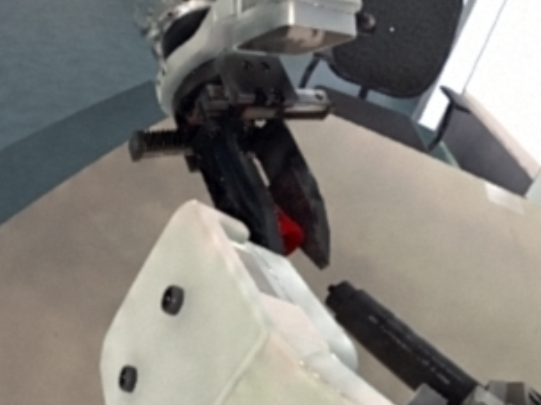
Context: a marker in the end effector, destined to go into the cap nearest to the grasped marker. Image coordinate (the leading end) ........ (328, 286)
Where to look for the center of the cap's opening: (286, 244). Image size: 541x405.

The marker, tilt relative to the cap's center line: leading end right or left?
Left
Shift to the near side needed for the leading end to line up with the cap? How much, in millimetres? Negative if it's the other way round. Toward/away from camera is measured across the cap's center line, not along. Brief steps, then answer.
Leading end at (328, 286), cap at (286, 244)
Gap along the axis ≈ 29.2 mm
Pushed straight in, it lands at (288, 241)
Its miss has a component of 1.0 px to the near side
Scale that way ≈ 1.19 px/mm
Offset = 1.0 / 1.19 = 0.8 mm
So: -0.8
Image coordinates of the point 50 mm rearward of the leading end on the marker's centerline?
(419, 365)
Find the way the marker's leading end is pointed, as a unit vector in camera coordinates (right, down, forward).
[-0.72, -0.52, 0.46]
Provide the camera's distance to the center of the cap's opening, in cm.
20.8 cm
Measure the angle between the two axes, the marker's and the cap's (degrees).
4 degrees
